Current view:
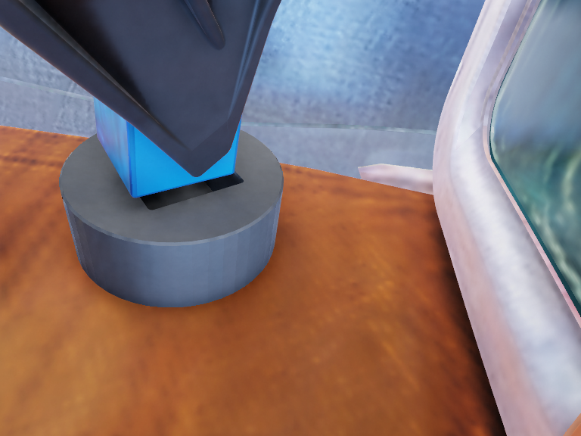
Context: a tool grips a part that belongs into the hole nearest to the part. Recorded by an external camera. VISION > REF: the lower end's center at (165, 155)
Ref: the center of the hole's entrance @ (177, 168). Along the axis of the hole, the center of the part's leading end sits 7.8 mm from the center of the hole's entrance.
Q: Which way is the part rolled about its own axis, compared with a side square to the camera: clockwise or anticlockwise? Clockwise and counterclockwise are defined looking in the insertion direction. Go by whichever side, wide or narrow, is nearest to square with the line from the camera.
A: Anticlockwise
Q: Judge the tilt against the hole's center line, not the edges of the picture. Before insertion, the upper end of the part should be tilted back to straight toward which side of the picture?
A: Left
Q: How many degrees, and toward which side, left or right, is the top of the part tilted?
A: 3 degrees, right
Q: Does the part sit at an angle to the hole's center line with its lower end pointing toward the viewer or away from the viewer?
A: Away
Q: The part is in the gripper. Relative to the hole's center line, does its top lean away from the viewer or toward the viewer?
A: Toward
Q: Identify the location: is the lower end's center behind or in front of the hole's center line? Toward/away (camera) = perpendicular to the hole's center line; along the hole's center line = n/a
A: In front
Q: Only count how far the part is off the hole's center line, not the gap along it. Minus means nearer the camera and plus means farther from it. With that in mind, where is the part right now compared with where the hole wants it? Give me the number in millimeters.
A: -4.5 mm
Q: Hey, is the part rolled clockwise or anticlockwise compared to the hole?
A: Clockwise
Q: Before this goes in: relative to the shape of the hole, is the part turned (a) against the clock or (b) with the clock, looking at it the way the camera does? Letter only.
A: b
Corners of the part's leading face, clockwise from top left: (96, 136), (192, 120), (235, 174), (131, 200)
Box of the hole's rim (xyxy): [110, 134, 245, 211]
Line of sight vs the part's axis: 53°
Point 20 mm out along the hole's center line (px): (175, 108)
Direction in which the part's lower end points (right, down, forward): [-0.19, 0.71, 0.68]
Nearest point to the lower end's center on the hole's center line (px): (176, 146)
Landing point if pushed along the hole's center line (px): (167, 177)
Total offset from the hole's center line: 5.5 mm
